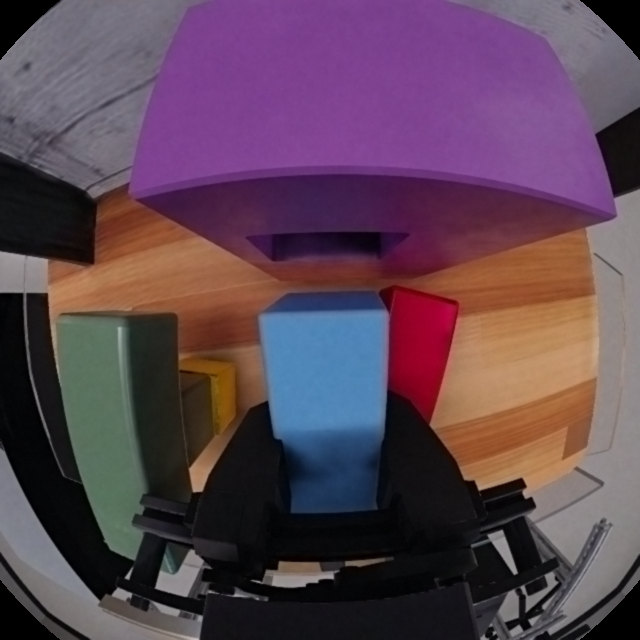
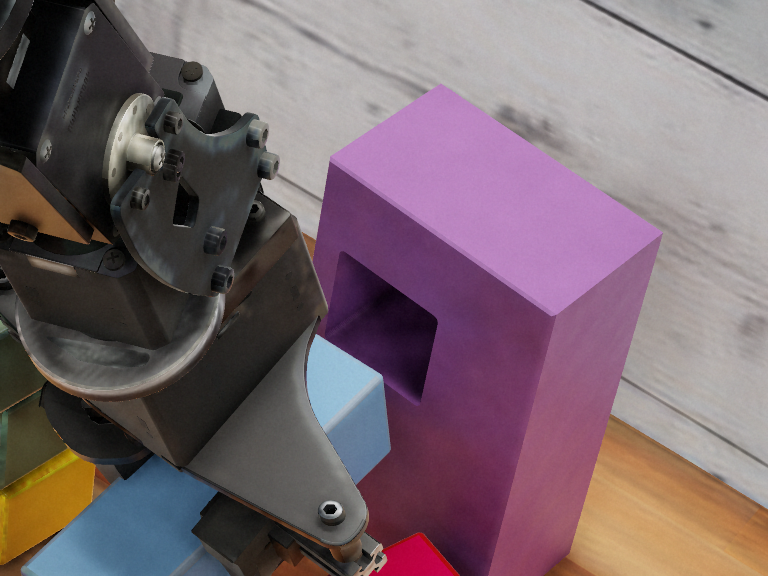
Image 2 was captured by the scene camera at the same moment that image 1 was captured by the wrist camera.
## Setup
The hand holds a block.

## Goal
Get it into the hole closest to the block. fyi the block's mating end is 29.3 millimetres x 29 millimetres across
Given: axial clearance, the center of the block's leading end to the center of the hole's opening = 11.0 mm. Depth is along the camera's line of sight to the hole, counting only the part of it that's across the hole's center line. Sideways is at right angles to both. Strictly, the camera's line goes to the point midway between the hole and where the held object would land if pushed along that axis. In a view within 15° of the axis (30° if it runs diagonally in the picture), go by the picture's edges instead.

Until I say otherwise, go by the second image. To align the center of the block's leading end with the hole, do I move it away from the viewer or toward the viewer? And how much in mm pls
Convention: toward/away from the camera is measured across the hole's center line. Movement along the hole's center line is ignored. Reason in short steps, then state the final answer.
The second image: leading end at (341, 383), hole at (379, 328)
The first image: leading end at (326, 299), hole at (327, 249)
Let g be the gap along the axis, d the offset away from the second image's camera, and s the offset downward in the second image
s ≈ 4.9 mm
In the second image it looks 14.5 mm out along the axis: 0.81 g + 0.59 d = 14.5
In the first image it looks 12.9 mm out along the axis: 0.98 g + 0.18 d + 0.1 s = 12.9
Solving: g = 10.9 mm, d = 9.6 mm
Answer: Toward, 9.6 mm

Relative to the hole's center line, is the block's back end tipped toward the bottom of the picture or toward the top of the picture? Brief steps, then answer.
Leading end at (341, 383)
50 mm back along its center line: (196, 523)
If it were straight, that would be at (192, 493)
The difference has a component of 26.9 px toward the bottom of the picture
At about 4.49 px/mm, that's 26.9 / 4.49 = 6.0 mm
Its back end leans asin(6.0 / 50) = 7° that way, so its leading end points toward the top of the picture
Answer: Down

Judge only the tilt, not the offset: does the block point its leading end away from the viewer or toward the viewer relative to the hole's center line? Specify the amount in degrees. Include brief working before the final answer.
If it were straight, the block would be seen about 55° from end-on
It's seen about 65° from end-on
Its back end leans 65 - 55 = 10° away from the viewer, so its leading end points toward the viewer
Answer: Toward, 10°

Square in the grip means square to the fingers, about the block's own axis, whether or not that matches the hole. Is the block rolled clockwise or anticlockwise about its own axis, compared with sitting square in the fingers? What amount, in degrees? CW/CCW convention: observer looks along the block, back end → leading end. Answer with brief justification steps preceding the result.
Across its leading end, its midline runs from (295, 353) to (389, 413)
Square in the fingers, that would run from (294, 349) to (390, 416)
So it's rolled about 6° anticlockwise
Answer: Anticlockwise, 6°

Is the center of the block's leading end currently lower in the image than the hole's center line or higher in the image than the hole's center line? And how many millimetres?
Lower, 4.9 mm

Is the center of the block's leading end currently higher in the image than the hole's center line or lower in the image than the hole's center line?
Lower

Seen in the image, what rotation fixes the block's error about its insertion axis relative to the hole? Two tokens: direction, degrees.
clockwise 6
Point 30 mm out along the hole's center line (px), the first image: (329, 381)
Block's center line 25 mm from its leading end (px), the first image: (330, 385)
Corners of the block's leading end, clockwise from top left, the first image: (254, 313), (284, 292), (377, 289), (390, 309)
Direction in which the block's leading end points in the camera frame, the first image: [-0.05, -0.97, -0.24]
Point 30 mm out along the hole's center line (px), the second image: (293, 392)
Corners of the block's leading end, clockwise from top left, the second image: (289, 314), (385, 373), (394, 450), (300, 391)
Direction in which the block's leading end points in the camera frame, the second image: [0.64, -0.61, 0.46]
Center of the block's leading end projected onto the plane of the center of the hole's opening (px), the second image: (372, 360)
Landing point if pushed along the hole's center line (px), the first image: (325, 257)

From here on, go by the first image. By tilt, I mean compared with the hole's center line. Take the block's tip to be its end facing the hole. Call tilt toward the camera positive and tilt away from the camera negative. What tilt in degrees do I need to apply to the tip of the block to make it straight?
-12°
